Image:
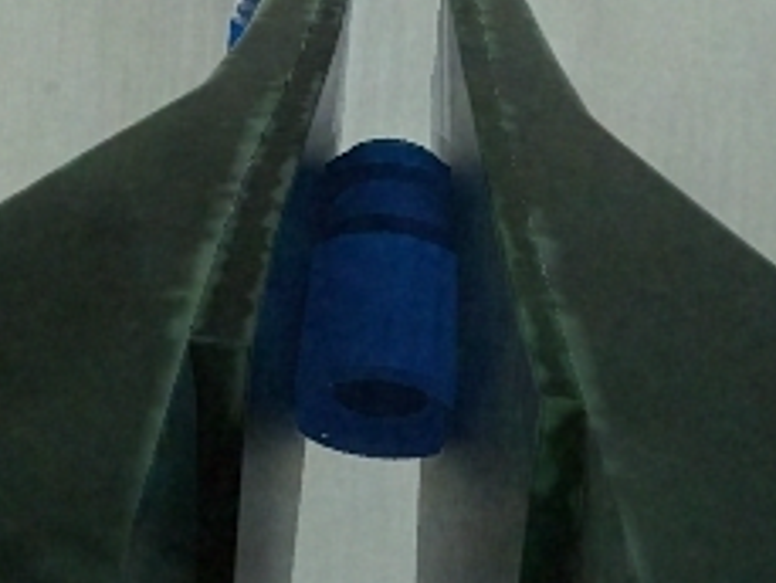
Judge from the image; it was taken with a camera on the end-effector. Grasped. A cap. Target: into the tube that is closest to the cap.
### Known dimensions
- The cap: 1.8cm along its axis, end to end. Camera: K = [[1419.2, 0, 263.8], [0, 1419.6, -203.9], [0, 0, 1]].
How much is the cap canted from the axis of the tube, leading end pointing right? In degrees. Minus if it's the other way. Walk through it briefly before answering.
Leading end at (391, 170)
10 mm back along its center line: (385, 299)
If it were straight, that would be at (383, 291)
The difference has a component of 2.3 px right
At about 15.29 px/mm, that's 2.3 / 15.29 = 0.2 mm
Its tail end leans asin(0.2 / 10) = 1° that way, so its leading end points left
Answer: -1
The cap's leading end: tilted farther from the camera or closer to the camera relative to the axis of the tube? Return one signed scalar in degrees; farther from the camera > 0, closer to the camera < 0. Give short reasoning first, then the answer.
If it were straight, the cap would be seen about 50° from end-on
It's seen about 55° from end-on
Its tail end leans 55 - 50 = 5° farther from the camera, so its leading end points closer to the camera
Answer: -5
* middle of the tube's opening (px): (390, 166)
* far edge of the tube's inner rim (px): (386, 212)
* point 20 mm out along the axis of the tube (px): (372, 427)
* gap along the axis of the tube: 0.7 mm
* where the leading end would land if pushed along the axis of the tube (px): (392, 162)
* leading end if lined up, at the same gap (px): (389, 174)
